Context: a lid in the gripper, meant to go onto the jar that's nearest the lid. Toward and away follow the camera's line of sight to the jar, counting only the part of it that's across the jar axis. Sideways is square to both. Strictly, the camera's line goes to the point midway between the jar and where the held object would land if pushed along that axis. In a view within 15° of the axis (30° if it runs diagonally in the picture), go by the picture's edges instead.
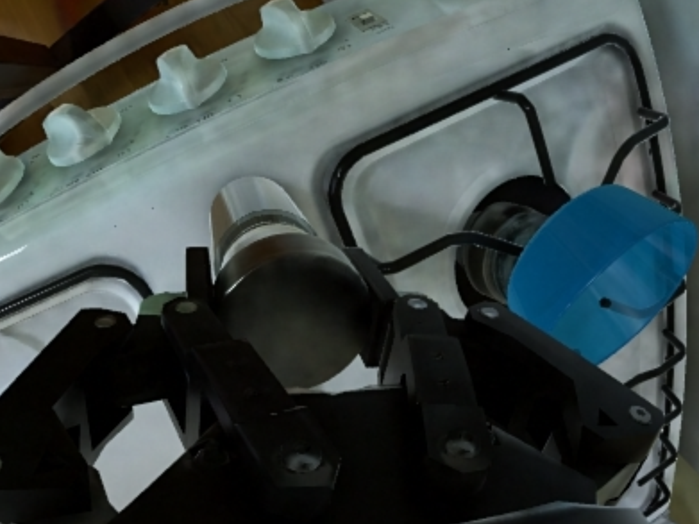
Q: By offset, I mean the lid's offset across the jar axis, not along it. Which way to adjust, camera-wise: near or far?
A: Far.

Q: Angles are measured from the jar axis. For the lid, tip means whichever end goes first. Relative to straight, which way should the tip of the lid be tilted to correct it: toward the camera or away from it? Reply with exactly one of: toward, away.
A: away

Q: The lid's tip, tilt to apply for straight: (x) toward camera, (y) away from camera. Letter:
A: y

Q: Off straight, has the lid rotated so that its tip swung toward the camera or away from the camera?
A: Toward the camera
